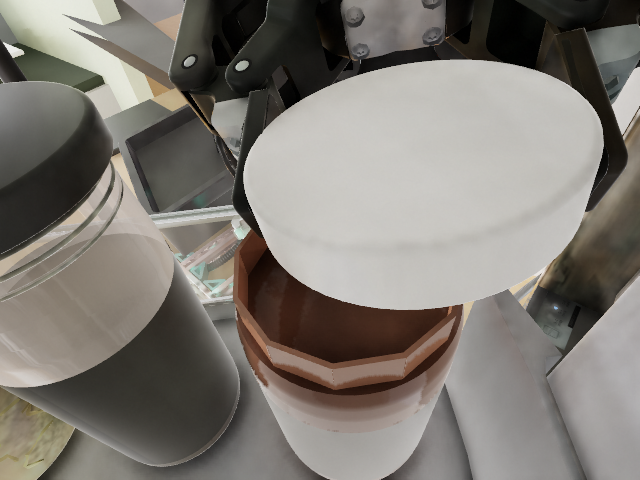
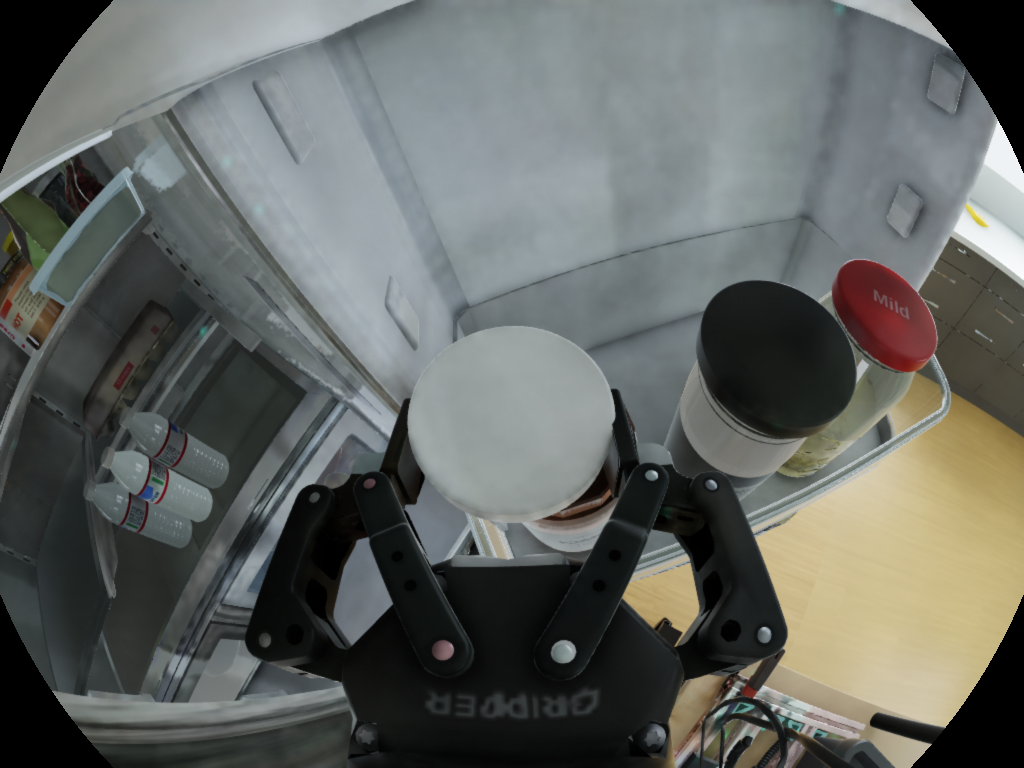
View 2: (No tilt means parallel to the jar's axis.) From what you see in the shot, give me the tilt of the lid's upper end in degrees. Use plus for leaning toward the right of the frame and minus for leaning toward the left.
8°
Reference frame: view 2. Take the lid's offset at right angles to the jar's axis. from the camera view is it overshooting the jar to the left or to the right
to the left
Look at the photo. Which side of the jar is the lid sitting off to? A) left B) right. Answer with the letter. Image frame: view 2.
A
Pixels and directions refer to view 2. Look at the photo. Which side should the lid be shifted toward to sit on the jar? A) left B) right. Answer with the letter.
B
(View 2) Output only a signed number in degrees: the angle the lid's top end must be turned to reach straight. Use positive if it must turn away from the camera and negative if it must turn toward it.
5
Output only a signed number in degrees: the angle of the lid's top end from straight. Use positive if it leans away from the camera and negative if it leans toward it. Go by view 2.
-5
